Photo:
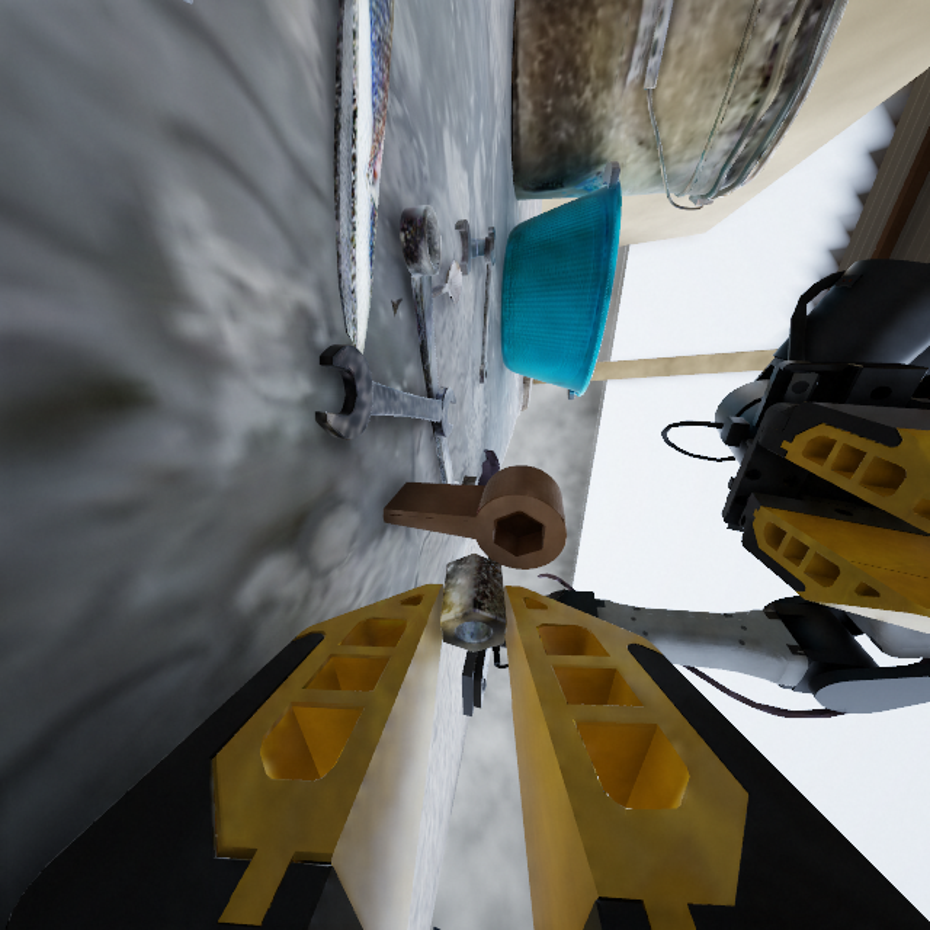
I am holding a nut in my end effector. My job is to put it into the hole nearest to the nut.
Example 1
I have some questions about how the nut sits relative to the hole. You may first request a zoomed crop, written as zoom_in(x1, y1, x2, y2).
zoom_in(380, 500, 560, 680)
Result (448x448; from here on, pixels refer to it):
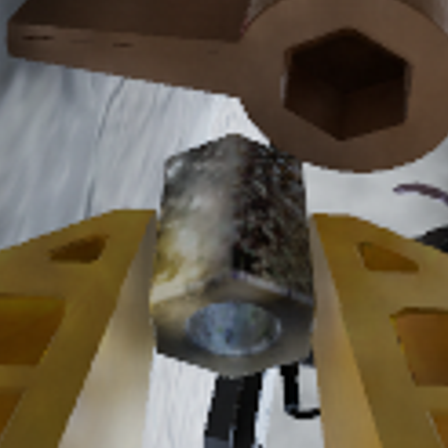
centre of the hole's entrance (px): (345, 86)
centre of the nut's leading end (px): (233, 185)
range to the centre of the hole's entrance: 11.2 cm
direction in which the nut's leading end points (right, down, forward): [0.03, -0.51, 0.86]
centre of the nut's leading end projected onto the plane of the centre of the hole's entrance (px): (257, 94)
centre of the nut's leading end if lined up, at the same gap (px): (335, 180)
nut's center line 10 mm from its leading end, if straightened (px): (217, 248)
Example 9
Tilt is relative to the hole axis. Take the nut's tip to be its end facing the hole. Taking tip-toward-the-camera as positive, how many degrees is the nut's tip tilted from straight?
5 degrees
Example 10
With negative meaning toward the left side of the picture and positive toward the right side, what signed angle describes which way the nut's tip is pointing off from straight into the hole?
-11°
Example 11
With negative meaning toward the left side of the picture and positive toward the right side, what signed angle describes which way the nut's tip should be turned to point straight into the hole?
+11°
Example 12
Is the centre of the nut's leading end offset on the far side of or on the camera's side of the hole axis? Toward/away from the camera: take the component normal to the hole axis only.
far side
